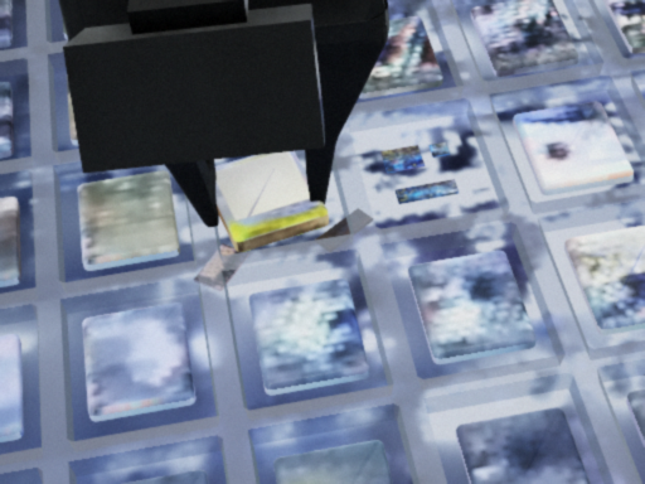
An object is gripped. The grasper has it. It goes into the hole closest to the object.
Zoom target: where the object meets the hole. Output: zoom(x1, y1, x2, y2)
zoom(110, 0, 470, 360)
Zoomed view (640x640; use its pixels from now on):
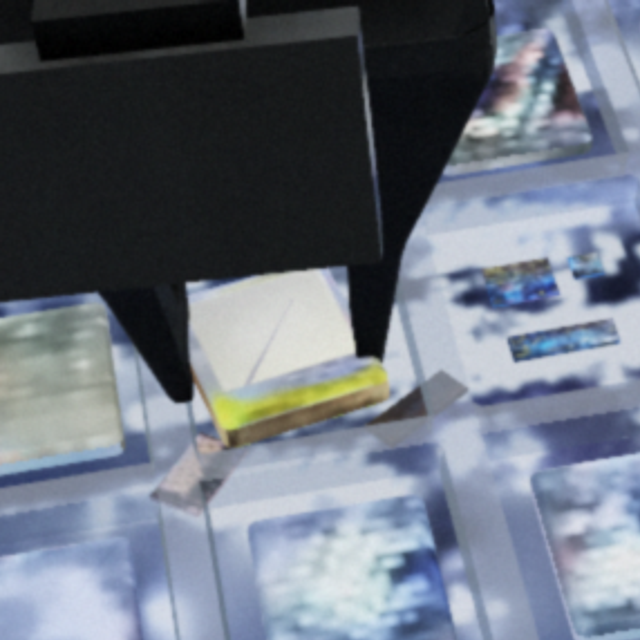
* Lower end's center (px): (277, 363)
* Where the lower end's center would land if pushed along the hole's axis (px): (278, 369)
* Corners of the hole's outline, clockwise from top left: (161, 251), (383, 214), (435, 414), (194, 455)
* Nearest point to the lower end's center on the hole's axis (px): (292, 323)
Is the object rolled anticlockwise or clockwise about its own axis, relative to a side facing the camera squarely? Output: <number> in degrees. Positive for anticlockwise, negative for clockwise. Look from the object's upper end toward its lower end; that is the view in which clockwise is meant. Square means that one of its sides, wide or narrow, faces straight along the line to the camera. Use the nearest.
+12
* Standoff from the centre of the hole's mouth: 1.5 mm
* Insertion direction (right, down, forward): [0.07, 0.69, 0.72]
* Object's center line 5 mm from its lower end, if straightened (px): (274, 339)
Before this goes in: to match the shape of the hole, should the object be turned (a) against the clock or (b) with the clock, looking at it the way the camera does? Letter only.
b
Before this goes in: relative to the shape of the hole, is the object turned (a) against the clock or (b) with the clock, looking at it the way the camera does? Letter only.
a
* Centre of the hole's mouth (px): (292, 329)
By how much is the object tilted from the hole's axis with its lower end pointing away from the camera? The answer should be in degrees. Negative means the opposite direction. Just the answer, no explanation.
-3
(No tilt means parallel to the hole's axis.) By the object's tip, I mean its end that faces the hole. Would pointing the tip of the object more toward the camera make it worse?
Yes
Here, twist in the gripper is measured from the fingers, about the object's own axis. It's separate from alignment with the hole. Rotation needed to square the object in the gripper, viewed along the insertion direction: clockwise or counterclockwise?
Clockwise
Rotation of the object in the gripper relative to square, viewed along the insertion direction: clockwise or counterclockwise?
Counterclockwise
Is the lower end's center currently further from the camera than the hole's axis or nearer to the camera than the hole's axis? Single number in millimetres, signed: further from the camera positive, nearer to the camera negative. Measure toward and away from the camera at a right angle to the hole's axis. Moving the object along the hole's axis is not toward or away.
-8.4
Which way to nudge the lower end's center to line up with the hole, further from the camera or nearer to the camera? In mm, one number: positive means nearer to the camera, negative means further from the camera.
-8.4
